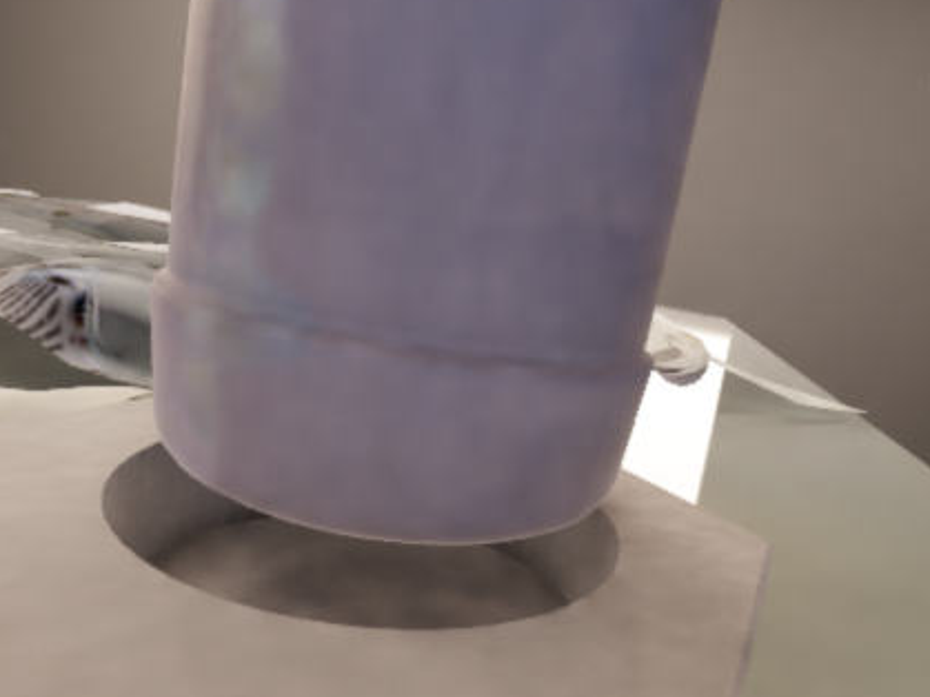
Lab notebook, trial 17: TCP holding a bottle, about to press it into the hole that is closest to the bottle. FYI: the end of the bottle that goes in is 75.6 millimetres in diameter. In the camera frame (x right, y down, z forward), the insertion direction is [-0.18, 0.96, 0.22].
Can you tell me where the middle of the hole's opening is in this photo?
(379, 495)
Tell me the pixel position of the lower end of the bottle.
(394, 459)
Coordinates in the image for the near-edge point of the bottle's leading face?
(381, 549)
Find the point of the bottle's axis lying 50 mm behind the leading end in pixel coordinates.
(443, 150)
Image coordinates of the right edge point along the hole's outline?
(613, 524)
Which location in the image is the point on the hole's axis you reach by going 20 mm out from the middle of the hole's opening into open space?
(398, 372)
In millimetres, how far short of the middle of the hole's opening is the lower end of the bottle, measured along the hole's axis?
3.3 mm
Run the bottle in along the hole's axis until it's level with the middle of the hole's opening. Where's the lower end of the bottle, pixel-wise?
(391, 477)
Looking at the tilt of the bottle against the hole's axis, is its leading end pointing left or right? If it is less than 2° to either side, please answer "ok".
ok
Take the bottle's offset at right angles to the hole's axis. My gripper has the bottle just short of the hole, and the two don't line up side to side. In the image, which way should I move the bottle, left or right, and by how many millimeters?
Left, 1.4 mm
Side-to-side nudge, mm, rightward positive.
-1.4 mm
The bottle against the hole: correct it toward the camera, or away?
toward the camera
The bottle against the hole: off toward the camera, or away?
away
